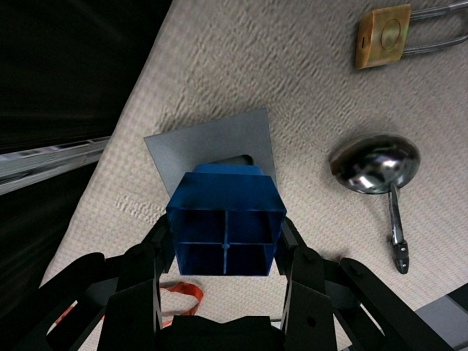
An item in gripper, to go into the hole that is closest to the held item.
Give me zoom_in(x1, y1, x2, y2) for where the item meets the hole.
zoom_in(130, 110, 290, 270)
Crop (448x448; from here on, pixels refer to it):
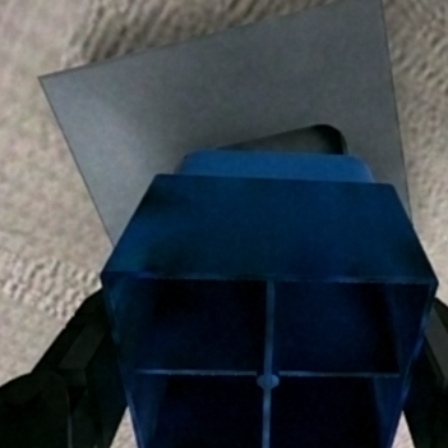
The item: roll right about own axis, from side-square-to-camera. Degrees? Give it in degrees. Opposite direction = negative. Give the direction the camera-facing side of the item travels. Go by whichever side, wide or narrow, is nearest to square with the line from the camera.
0
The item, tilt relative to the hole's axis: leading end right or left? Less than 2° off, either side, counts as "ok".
ok
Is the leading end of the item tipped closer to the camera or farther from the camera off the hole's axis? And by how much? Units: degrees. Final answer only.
Closer, 7°
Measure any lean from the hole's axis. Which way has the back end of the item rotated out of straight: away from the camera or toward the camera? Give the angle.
Away from the camera, 7°
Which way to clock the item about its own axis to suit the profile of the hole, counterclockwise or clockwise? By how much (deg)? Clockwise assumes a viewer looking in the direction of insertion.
Counterclockwise, 16°
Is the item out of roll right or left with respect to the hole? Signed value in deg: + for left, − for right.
-16
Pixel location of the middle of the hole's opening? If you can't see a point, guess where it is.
[275, 220]
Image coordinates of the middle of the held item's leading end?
[274, 234]
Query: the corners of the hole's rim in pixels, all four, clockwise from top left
[165, 159], [341, 118], [371, 274], [218, 306]
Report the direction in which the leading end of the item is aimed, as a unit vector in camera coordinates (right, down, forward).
[-0.01, -0.48, 0.88]
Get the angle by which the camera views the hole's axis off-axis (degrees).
27°
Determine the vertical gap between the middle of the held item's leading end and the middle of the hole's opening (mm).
10.0 mm
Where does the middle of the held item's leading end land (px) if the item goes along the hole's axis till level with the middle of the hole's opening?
[274, 220]
